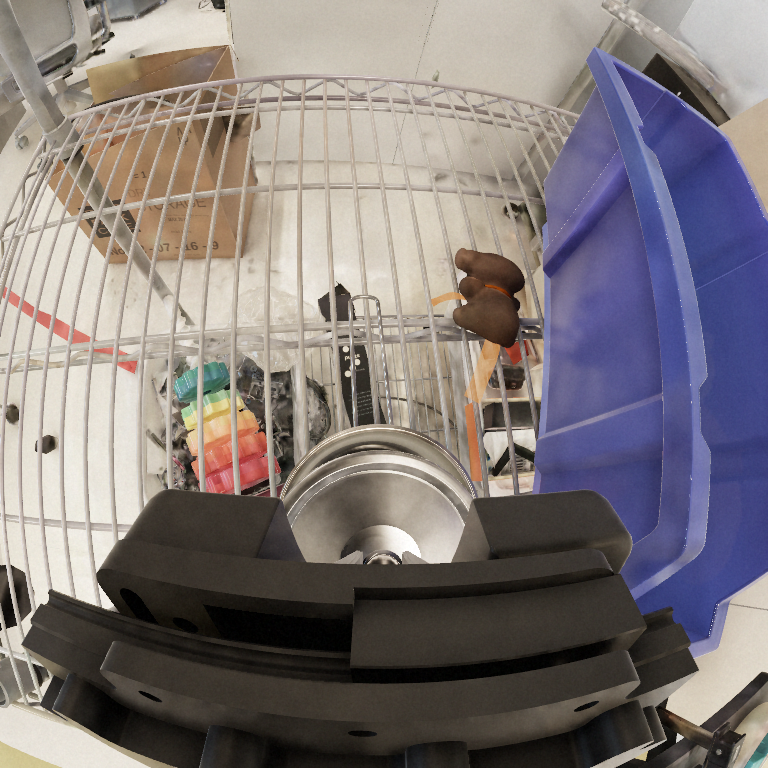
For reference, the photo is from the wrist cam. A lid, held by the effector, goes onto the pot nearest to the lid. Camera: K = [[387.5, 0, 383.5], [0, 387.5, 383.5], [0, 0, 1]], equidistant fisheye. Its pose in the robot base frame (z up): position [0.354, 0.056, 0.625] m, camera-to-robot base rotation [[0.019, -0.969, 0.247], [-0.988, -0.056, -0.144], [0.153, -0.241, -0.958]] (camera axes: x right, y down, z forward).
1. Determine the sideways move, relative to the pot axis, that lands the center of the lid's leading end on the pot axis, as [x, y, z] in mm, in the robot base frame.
[13.3, -2.7, 0.0]

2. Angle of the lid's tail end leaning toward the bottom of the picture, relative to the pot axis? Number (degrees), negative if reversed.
6

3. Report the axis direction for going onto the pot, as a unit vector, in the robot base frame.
[0.00, 0.00, -1.00]

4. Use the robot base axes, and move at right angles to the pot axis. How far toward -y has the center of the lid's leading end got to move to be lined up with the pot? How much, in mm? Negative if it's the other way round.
2.7

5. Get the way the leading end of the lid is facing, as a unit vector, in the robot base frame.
[0.11, -0.03, -0.99]

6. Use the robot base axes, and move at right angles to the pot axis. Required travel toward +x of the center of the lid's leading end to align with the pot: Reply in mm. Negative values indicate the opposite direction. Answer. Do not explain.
13.3

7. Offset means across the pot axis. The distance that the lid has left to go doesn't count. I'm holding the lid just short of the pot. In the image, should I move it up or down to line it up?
up

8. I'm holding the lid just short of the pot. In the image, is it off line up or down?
down

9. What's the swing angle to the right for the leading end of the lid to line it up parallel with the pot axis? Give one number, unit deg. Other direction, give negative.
-2

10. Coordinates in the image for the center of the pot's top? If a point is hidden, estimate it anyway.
[382, 529]

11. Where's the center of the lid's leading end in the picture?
[379, 561]

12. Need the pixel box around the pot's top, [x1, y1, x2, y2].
[275, 423, 482, 627]

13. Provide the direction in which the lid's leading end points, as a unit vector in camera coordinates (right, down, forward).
[-0.12, 0.13, 0.98]

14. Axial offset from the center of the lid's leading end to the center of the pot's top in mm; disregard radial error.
Can't tell exactly when looking along the axis: roughly 0 to 18 mm. A side view would help.

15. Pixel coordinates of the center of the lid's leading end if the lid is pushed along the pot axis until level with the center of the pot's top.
[376, 556]
